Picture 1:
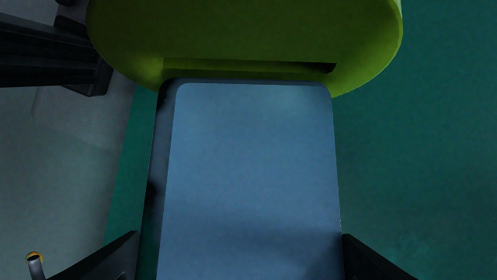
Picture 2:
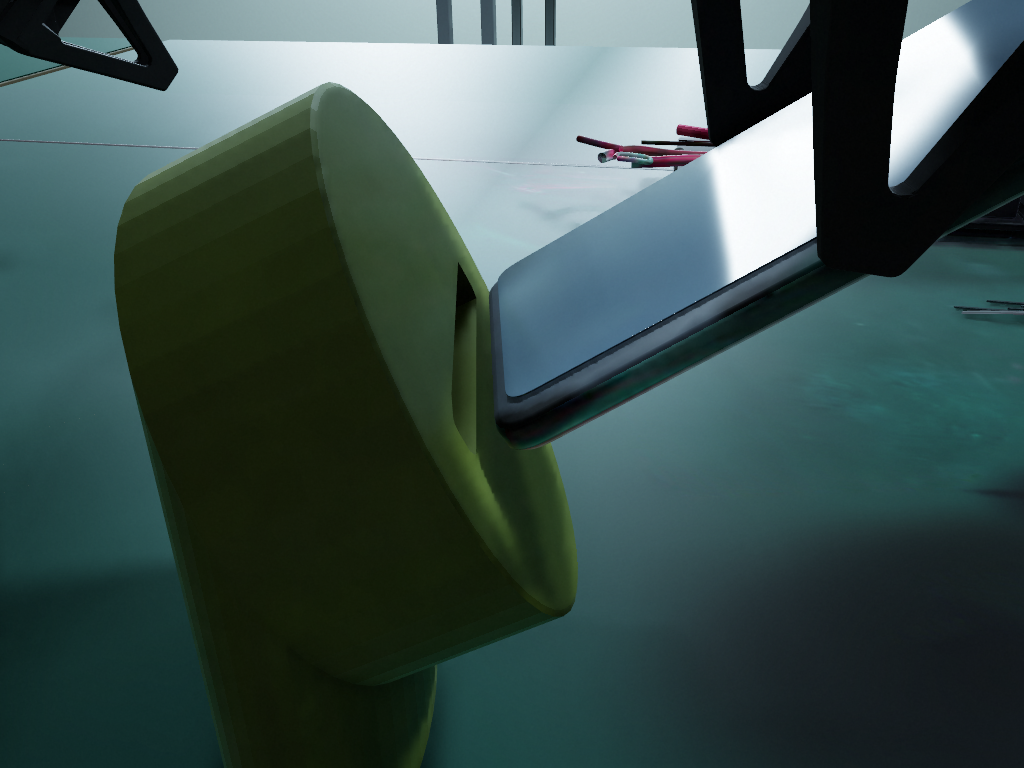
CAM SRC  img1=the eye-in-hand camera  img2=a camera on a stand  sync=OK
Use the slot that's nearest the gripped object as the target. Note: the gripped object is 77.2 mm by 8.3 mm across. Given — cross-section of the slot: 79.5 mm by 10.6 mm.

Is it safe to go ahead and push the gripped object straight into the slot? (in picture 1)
No. Tilt the gripped object's tail end 5° further from the camera, pivoting on its leading end. Shift the gripped object 6.6 mm nearer to the camera. Then slide it straight in.
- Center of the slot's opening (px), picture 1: [244, 65]
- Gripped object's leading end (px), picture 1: [244, 80]
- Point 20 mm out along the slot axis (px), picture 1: [243, 108]
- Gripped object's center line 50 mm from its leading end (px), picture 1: [241, 189]
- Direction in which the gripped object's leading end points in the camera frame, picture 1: [0.02, -0.95, 0.31]
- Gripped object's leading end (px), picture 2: [495, 361]
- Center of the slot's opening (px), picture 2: [465, 345]
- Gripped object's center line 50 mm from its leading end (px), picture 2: [695, 250]
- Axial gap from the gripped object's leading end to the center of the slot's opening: 4.3 mm
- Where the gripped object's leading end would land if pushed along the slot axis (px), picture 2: [478, 368]
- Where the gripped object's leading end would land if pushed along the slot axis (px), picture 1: [245, 72]

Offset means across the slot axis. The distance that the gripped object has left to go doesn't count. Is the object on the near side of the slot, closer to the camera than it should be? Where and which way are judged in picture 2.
No

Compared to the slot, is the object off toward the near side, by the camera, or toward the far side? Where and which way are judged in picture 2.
Toward the far side, 2.9 mm.

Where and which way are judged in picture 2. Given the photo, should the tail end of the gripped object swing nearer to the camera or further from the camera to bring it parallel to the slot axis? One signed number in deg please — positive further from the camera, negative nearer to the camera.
2
